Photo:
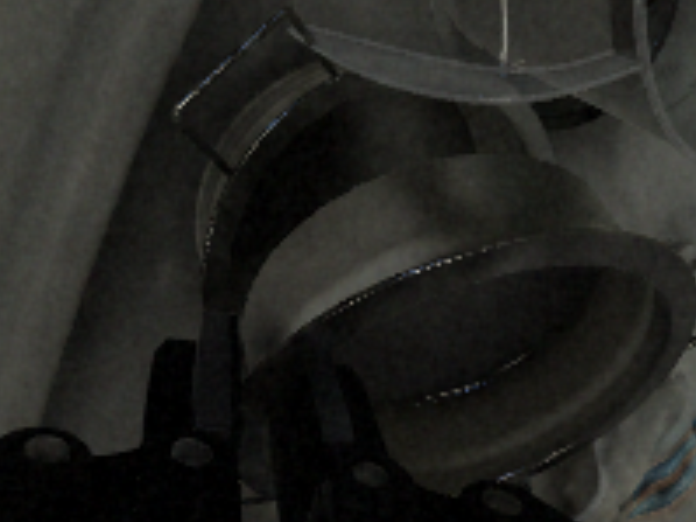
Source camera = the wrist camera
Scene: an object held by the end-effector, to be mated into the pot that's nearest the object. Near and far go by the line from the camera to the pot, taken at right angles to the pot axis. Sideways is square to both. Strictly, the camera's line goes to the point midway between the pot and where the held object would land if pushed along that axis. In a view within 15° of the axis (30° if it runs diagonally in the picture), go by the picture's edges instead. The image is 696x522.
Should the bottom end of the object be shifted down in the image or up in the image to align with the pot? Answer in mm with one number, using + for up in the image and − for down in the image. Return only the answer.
2.3
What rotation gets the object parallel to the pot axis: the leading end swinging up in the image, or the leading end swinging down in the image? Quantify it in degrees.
Down, 21°
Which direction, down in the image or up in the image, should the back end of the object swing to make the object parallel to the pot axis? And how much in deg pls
Up, 21°
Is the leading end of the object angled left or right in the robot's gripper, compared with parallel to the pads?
Left
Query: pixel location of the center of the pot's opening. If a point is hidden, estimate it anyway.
[403, 257]
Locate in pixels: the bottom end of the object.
[434, 299]
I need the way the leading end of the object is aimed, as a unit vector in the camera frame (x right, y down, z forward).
[-0.22, -0.58, 0.78]
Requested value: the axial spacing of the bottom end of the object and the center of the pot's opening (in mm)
17.4 mm
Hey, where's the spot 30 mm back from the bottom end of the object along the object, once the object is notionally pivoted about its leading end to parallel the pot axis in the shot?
[515, 371]
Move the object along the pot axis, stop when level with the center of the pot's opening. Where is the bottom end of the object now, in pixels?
[397, 265]
